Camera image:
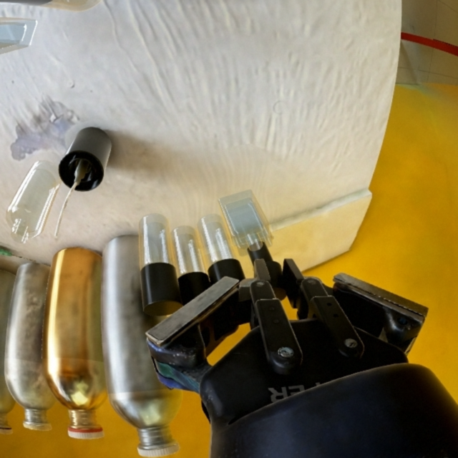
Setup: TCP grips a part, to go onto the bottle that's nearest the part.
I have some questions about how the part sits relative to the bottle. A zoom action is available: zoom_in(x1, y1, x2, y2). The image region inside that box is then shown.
zoom_in(200, 190, 300, 290)
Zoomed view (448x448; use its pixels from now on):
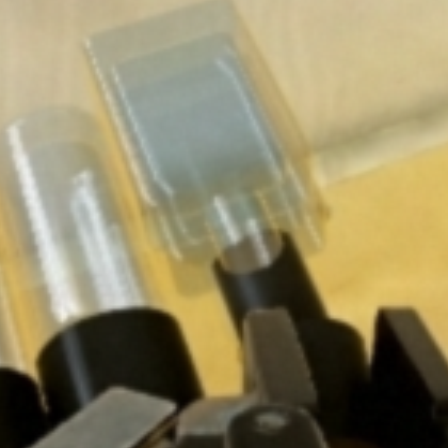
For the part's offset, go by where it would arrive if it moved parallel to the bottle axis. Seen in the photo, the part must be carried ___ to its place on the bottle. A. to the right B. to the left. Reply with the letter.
B
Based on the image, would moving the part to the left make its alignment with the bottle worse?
No
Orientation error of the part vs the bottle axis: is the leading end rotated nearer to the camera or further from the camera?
further
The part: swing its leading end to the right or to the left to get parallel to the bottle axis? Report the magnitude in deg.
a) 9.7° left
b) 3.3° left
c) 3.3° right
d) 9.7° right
a
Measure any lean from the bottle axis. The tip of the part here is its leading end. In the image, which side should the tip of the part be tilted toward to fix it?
Left
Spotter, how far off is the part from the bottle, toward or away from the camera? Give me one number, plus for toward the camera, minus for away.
-3 mm
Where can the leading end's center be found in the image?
(314, 356)
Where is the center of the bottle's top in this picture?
(252, 254)
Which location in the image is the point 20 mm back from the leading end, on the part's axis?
(329, 440)
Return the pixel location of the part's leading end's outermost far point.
(325, 389)
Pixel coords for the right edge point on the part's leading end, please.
(364, 340)
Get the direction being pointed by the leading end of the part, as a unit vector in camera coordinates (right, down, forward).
[0.00, -0.58, 0.81]
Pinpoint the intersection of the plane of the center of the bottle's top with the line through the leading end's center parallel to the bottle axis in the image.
(271, 255)
